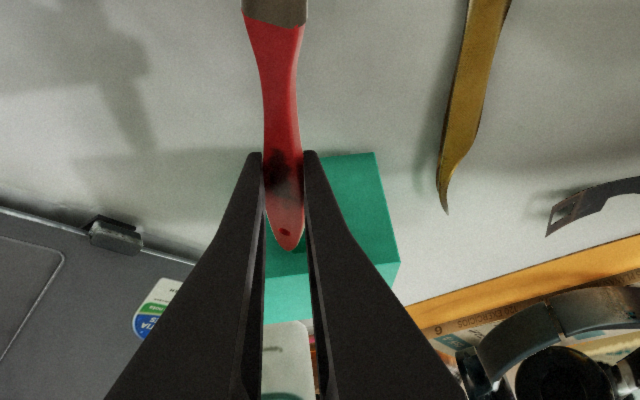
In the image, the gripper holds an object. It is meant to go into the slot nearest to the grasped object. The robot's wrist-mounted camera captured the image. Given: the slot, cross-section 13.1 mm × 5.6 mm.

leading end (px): [288, 245]
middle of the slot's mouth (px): [309, 244]
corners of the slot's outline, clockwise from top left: [289, 239], [326, 235], [329, 249], [291, 254]
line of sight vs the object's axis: 26 degrees
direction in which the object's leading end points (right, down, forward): [-0.02, 0.51, 0.86]
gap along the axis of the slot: 2.1 mm
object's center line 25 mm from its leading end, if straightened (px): [285, 209]
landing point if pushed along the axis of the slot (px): [289, 248]
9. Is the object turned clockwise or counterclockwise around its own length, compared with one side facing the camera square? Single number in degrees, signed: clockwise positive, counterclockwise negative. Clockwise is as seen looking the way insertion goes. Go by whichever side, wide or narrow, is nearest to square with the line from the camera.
26
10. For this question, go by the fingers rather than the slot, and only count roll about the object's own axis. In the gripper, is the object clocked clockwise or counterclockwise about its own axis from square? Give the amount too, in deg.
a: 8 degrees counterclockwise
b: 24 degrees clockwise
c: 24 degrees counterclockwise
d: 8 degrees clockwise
b
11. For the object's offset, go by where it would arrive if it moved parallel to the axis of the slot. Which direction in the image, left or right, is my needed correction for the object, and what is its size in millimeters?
Right, 7.0 mm
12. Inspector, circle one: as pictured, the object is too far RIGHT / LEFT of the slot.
Left
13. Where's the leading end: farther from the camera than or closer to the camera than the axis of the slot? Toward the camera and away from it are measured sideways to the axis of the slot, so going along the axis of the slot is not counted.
closer
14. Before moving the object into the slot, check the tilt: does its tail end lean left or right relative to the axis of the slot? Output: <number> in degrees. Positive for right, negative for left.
1
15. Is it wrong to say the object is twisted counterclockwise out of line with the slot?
Yes
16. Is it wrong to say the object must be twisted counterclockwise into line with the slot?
No
